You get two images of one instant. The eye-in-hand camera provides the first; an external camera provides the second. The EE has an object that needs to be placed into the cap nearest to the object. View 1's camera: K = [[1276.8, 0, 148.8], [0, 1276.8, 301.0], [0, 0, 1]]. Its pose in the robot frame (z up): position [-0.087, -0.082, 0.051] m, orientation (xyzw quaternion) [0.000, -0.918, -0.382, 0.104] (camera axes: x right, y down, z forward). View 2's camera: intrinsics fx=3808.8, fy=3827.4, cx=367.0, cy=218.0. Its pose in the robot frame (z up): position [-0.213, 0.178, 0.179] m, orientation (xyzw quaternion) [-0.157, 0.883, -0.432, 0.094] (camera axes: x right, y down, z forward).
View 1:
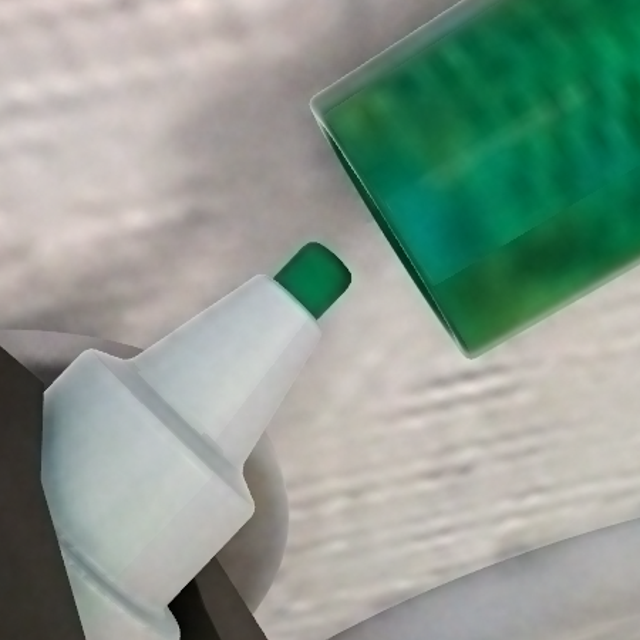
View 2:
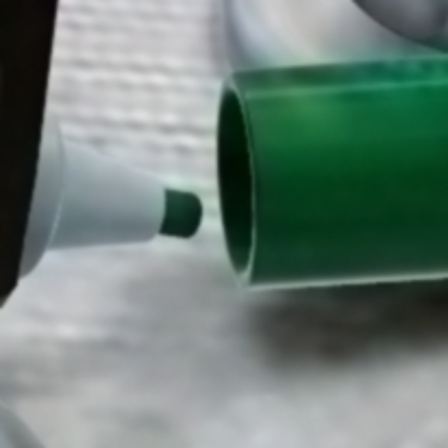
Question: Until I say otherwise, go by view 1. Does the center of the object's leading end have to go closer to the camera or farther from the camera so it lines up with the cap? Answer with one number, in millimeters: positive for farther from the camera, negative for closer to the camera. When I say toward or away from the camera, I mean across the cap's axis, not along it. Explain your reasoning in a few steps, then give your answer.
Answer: View 1: leading end at (334, 257), cap at (386, 232)
View 2: leading end at (196, 216), cap at (235, 180)
Let g be the gap along the axis, d the offset away from view 1's camera, and s the offset downward in view 1
s ≈ -0.3 mm
In view 1 it looks 3.3 mm out along the axis: 1.0 g + 0.03 d = 3.3
In view 2 it looks 2.5 mm across the axis (down is positive): 0.98 d - 0.19 s = 2.5
Solving: g = 3.2 mm, d = 2.5 mm
Answer: -2.5
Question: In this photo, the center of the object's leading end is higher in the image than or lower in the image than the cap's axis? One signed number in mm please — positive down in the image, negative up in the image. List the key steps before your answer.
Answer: Leading end at (334, 257), cap at (386, 232)
Gap along the axis ≈ 3.2 mm
Pushed straight in, it lands at (383, 228)
Its miss has a component of 5.1 px up in the image
Scale that way ≈ 17.57 px/mm
Offset = 5.1 / 17.57 = 0.3 mm
Answer: -0.3
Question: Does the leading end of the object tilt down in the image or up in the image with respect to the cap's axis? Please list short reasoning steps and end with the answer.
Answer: Leading end at (334, 257)
10 mm back along its center line: (216, 381)
If it were straight, that would be at (189, 345)
The difference has a component of 43.8 px down in the image
At about 17.02 px/mm, that's 43.8 / 17.02 = 2.6 mm
Its back end leans asin(2.6 / 10) = 15° that way, so its leading end points up in the image
Answer: up
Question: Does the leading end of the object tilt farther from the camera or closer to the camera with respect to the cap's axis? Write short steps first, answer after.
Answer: If it were straight, the object would be seen about 91° from end-on
It's seen about 82° from end-on
Its back end leans 91 - 82 = 9° closer to the camera, so its leading end points farther from the camera
Answer: farther
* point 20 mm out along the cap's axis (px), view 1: (89, 412)
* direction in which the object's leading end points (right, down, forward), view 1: [0.69, -0.72, 0.02]
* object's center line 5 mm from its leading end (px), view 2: (136, 207)
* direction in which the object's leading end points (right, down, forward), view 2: [0.90, 0.14, 0.42]
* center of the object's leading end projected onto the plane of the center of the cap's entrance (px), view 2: (237, 213)
